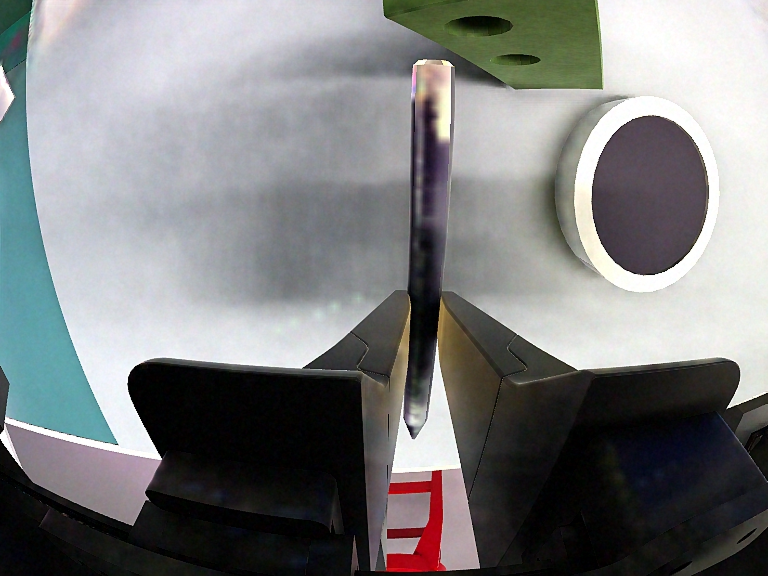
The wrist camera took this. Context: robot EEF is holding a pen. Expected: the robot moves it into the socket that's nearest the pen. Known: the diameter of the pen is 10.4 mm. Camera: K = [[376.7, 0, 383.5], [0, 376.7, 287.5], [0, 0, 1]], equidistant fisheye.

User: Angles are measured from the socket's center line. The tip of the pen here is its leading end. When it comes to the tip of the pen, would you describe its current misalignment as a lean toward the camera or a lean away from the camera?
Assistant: Toward

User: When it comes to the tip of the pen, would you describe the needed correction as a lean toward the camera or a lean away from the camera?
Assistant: Away

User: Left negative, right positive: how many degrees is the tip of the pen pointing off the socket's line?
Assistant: 6°

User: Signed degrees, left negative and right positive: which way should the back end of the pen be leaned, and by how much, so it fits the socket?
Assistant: +6°

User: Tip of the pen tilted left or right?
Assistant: Right

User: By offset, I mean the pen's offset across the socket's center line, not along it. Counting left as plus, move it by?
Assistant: -11 mm

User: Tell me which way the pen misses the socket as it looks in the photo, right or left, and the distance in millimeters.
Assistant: Left, 11 millimeters

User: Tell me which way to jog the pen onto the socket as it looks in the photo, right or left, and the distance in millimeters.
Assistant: Right, 11 millimeters
